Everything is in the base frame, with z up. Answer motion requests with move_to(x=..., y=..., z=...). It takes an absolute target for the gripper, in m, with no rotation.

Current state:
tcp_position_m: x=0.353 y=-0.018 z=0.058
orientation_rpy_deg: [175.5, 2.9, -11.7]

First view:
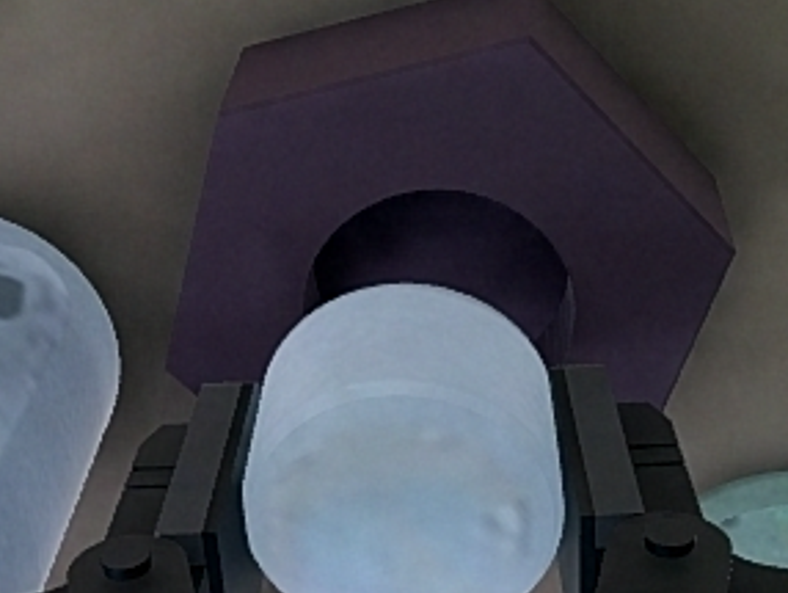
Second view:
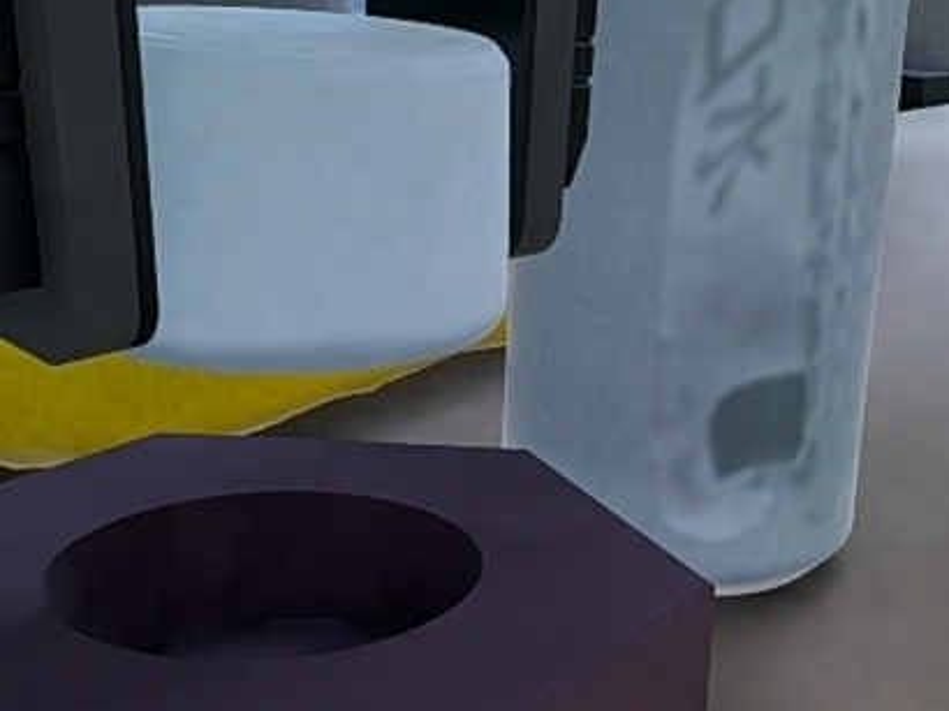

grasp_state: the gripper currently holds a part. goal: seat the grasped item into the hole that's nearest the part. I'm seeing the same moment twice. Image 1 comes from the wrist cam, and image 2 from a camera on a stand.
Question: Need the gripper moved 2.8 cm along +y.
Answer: move_to(x=0.353, y=0.010, z=0.058)

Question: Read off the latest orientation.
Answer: [175.5, 2.9, -11.7]
